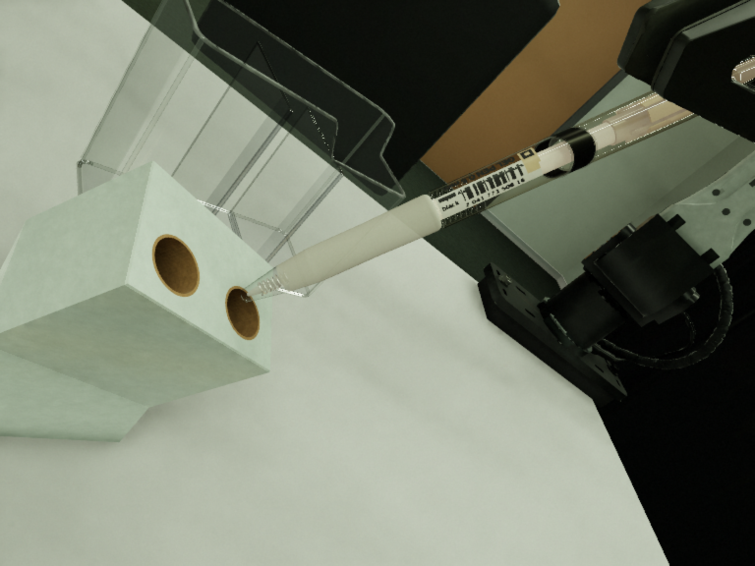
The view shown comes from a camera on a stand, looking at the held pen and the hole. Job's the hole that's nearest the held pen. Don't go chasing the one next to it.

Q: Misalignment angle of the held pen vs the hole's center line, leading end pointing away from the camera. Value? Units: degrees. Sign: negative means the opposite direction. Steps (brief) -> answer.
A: If it were straight, the held pen would be seen about 59° from end-on
It's seen about 73° from end-on
Its back end leans 73 - 59 = 14° away from the camera, so its leading end points towards the camera
So: -14
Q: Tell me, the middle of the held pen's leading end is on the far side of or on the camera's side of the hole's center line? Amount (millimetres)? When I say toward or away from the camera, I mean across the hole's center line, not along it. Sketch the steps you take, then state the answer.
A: Leading end at (243, 296), hole at (243, 312)
Gap along the axis ≈ 2.8 mm
Pushed straight in, it lands at (234, 299)
Its miss has a component of 4.0 px towards the camera
Scale that way ≈ 1.99 px/mm
Offset = 4.0 / 1.99 = 2.0 mm
So: Camera's side, 2.0 mm
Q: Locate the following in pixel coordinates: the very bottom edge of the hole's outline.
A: (251, 336)
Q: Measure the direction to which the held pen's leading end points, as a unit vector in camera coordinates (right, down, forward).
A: [-0.91, 0.40, 0.06]
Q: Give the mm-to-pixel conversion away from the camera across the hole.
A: 2.0
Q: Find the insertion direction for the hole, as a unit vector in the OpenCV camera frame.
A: [-0.91, 0.30, 0.29]
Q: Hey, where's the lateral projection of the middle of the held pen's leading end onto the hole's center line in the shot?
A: (251, 309)
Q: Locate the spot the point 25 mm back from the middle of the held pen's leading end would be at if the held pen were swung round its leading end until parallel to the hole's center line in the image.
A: (323, 268)
